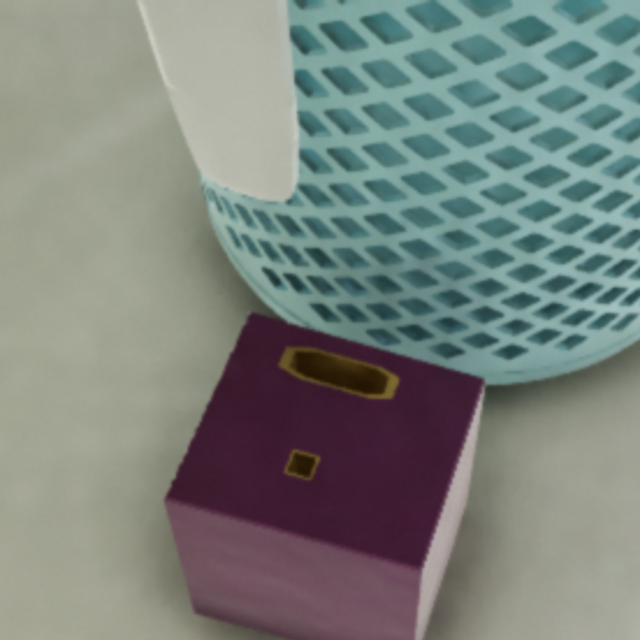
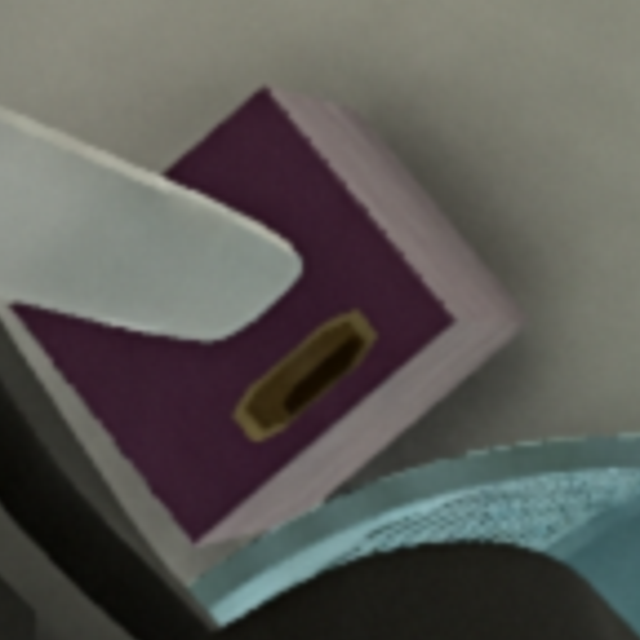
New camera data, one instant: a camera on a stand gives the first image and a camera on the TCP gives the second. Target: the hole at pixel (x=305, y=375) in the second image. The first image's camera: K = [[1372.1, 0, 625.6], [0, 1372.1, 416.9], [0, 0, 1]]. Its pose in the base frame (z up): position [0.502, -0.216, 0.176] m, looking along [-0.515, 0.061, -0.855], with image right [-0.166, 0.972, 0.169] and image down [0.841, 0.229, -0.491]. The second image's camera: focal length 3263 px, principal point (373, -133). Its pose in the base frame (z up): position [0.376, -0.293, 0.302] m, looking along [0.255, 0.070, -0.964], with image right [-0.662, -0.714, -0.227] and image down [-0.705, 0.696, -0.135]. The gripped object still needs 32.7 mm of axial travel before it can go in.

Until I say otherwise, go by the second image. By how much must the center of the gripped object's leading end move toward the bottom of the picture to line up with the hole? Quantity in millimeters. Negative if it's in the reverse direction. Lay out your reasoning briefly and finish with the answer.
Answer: Leading end at (262, 297), hole at (305, 375)
Gap along the axis ≈ 32.7 mm
Pushed straight in, it lands at (364, 300)
Its miss has a component of 75.3 px toward the top of the picture
Scale that way ≈ 12.02 px/mm
Offset = 75.3 / 12.02 = 6.3 mm
So: 6.3
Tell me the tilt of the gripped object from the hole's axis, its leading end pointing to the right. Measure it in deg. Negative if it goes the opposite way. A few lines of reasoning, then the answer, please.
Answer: Leading end at (262, 297)
30 mm back along its center line: (90, 234)
If it were straight, that would be at (142, 293)
The difference has a component of 54.9 px to the left
At about 14.67 px/mm, that's 54.9 / 14.67 = 3.7 mm
Its tail end leans asin(3.7 / 30) = 7° that way, so its leading end points to the right
So: 7
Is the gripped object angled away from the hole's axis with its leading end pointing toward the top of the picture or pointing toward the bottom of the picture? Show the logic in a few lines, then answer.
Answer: Leading end at (262, 297)
30 mm back along its center line: (90, 234)
If it were straight, that would be at (142, 293)
The difference has a component of 59.9 px toward the top of the picture
At about 15.35 px/mm, that's 59.9 / 15.35 = 3.9 mm
Its tail end leans asin(3.9 / 30) = 7° that way, so its leading end points toward the bottom of the picture
So: Down
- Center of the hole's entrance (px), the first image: (339, 372)
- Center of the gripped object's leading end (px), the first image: (251, 188)
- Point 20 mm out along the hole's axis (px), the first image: (337, 274)
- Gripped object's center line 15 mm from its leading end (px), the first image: (231, 104)
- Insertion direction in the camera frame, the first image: [-0.17, 0.49, 0.85]
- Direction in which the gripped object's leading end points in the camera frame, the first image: [-0.14, 0.33, 0.93]
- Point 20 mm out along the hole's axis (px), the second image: (241, 379)
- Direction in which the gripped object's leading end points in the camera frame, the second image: [0.34, 0.26, 0.90]
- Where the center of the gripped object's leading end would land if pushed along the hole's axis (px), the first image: (269, 364)
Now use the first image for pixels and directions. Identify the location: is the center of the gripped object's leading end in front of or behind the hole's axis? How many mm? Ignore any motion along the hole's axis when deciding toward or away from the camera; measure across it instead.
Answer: 1.5 mm behind
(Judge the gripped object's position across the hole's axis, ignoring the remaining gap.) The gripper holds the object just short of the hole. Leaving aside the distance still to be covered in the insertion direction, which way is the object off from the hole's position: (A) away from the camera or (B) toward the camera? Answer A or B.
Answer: A
